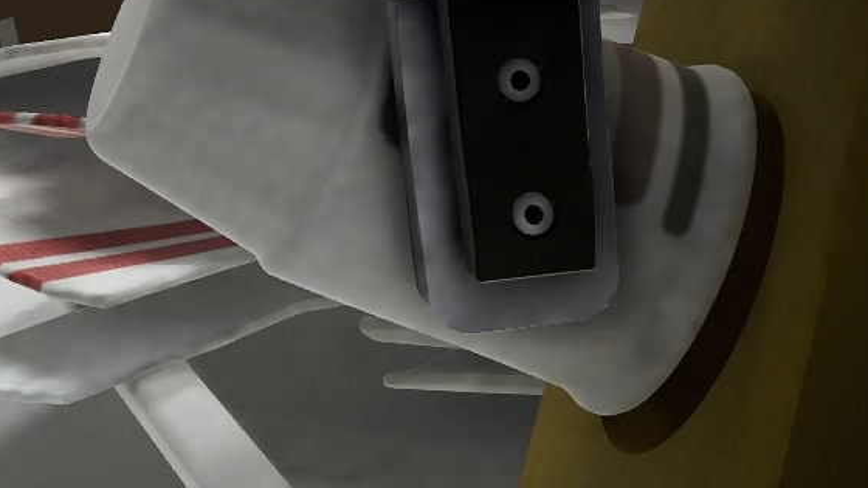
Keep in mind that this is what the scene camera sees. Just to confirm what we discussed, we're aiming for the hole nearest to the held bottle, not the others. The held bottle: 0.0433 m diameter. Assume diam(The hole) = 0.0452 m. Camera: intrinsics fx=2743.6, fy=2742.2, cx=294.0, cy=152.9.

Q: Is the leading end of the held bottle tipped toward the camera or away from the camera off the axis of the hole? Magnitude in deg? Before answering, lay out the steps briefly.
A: If it were straight, the held bottle would be seen about 70° from end-on
It's seen about 70° from end-on
Its tail end leans 70 - 70 = 0°
Answer: 0°
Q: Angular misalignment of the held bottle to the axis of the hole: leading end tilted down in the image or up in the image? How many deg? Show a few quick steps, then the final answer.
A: Leading end at (667, 243)
50 mm back along its center line: (278, 96)
If it were straight, that would be at (277, 97)
The difference has a component of 1.7 px up in the image
At about 8.78 px/mm, that's 1.7 / 8.78 = 0.2 mm
Its tail end leans asin(0.2 / 50) = 0° that way
Answer: 0°
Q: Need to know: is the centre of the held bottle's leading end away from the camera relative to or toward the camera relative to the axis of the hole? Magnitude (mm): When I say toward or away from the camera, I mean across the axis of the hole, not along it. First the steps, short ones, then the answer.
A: Leading end at (667, 243), hole at (687, 271)
Gap along the axis ≈ 3.4 mm
Pushed straight in, it lands at (692, 253)
Its miss has a component of 1.0 px away from the camera
Scale that way ≈ 3.03 px/mm
Offset = 1.0 / 3.03 = 0.3 mm
Answer: away, 0.3 mm
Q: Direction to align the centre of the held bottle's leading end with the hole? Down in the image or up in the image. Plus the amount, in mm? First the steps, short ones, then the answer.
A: Leading end at (667, 243), hole at (687, 271)
Gap along the axis ≈ 3.4 mm
Pushed straight in, it lands at (692, 253)
Its miss has a component of 19.3 px up in the image
Scale that way ≈ 8.47 px/mm
Offset = 19.3 / 8.47 = 2.3 mm
Answer: down, 2.3 mm
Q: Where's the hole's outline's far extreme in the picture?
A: (627, 248)
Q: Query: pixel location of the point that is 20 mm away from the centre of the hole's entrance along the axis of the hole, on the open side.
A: (534, 214)
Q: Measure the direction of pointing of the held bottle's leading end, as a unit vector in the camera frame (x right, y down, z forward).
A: [0.92, 0.34, 0.21]
